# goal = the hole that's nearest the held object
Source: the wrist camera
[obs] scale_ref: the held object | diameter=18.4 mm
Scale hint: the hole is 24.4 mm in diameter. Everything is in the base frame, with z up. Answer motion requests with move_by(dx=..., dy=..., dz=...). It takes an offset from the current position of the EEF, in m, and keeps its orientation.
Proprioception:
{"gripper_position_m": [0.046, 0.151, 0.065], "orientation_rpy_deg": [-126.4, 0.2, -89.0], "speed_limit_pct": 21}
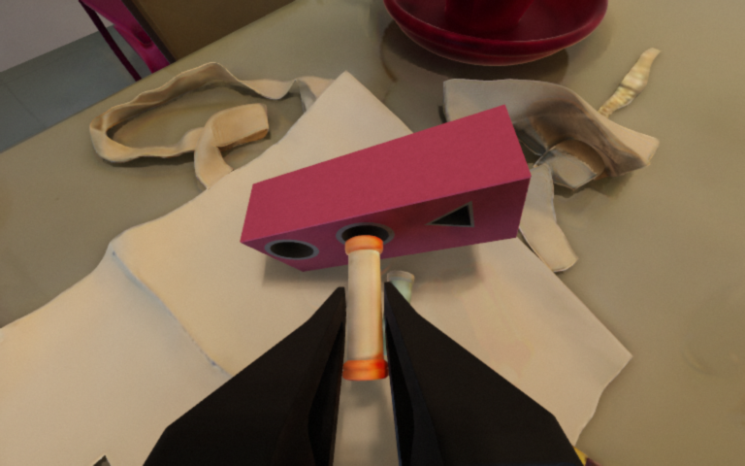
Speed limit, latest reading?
21%
